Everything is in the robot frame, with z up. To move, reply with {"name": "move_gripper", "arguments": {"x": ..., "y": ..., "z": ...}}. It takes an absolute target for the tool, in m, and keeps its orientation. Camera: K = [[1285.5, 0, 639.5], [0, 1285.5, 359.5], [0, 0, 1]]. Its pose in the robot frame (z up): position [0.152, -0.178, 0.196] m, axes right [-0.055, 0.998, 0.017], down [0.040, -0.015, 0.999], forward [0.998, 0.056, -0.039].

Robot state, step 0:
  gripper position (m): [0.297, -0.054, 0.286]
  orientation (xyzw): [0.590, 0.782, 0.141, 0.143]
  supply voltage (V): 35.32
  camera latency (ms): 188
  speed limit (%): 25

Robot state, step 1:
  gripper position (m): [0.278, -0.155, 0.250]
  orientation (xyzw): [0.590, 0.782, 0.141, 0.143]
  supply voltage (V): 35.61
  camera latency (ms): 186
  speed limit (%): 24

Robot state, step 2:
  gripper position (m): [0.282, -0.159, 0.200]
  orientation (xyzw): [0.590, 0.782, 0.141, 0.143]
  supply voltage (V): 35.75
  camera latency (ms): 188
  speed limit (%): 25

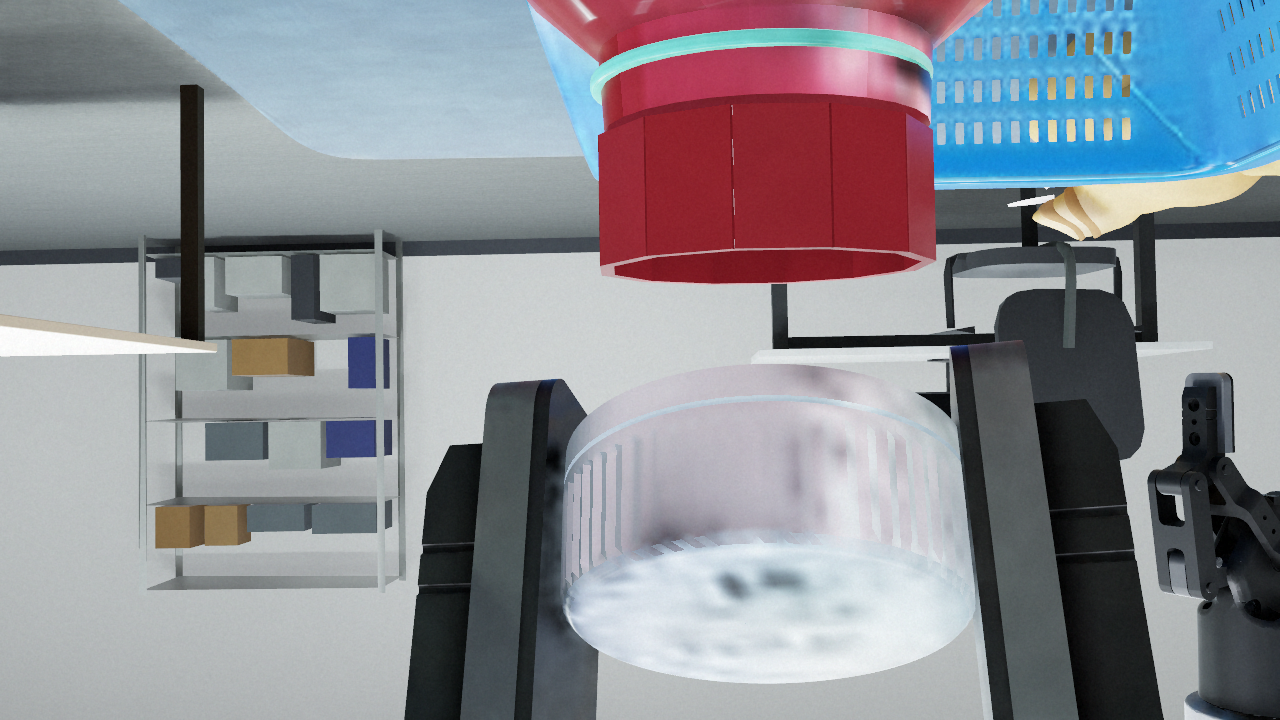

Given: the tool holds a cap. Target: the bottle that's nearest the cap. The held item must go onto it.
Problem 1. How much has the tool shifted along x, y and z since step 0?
[-0.015, -0.105, -0.086]
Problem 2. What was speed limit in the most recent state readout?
25%
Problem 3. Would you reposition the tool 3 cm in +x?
{"name": "move_gripper", "arguments": {"x": 0.312, "y": -0.159, "z": 0.200}}
